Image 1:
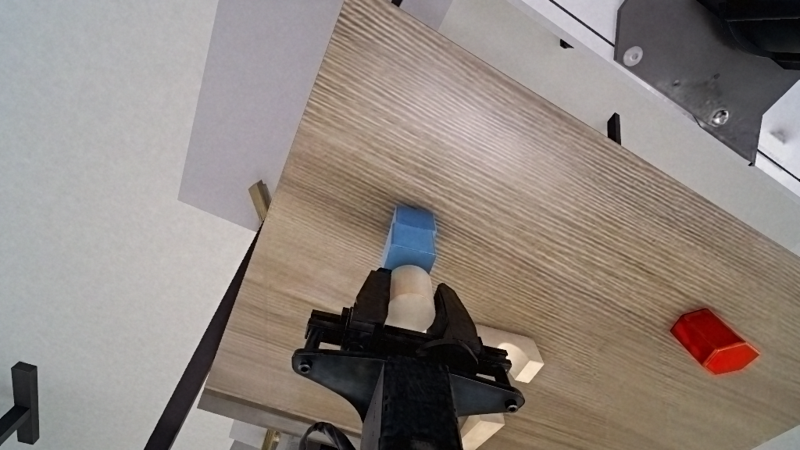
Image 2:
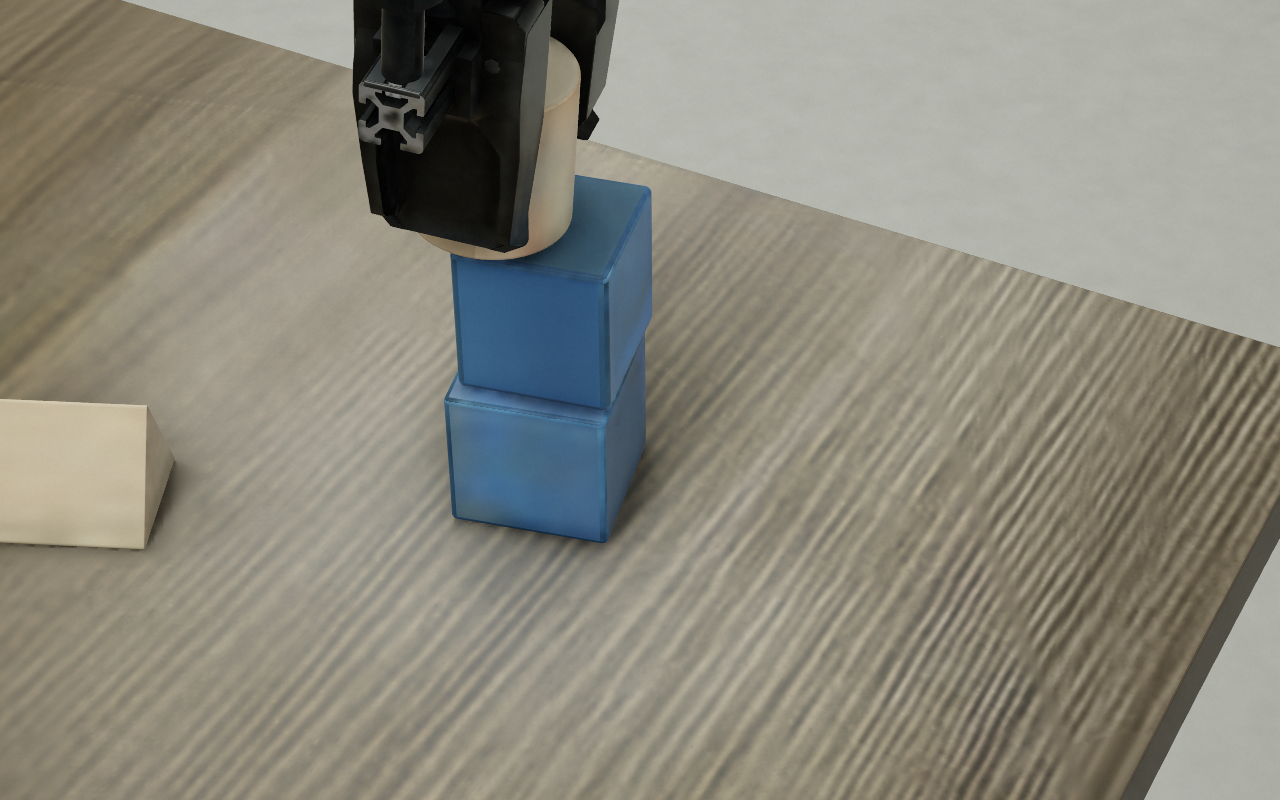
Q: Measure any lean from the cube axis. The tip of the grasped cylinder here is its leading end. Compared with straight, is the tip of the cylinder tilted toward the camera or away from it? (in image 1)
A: The tip is tilted 4° away from the camera.
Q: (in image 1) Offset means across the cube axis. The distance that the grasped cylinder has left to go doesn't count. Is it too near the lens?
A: No
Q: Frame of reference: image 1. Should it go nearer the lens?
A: Yes
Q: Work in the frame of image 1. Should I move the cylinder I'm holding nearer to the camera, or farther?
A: I should move it nearer.
